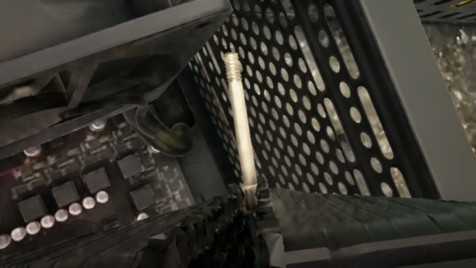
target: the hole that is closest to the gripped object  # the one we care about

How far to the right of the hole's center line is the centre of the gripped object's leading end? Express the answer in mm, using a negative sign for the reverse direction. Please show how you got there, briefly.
Leading end at (230, 52), hole at (203, 25)
Gap along the axis ≈ 8.4 mm
Pushed straight in, it lands at (215, 18)
Its miss has a component of 14.2 px to the right
Scale that way ≈ 4.44 px/mm
Offset = 14.2 / 4.44 = 3.2 mm
=> 3.2

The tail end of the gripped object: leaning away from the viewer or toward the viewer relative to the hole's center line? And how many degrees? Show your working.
If it were straight, the gripped object would be seen about 83° from end-on
It's seen about 82° from end-on
Its tail end leans 83 - 82 = 1° toward the viewer, so its leading end points away from the viewer
=> 1 degree toward

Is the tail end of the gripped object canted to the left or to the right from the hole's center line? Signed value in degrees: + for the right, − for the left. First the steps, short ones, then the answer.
Leading end at (230, 52)
30 mm back along its center line: (250, 184)
If it were straight, that would be at (282, 175)
The difference has a component of 32.8 px to the left
At about 4.4 px/mm, that's 32.8 / 4.4 = 7.5 mm
Its tail end leans asin(7.5 / 30) = 14° that way, so its leading end points to the right
=> -14

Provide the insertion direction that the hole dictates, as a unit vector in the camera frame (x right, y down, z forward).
[-0.39, -0.92, -0.04]

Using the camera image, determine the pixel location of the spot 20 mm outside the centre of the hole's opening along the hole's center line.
(237, 106)

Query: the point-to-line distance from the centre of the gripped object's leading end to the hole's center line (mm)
3.5
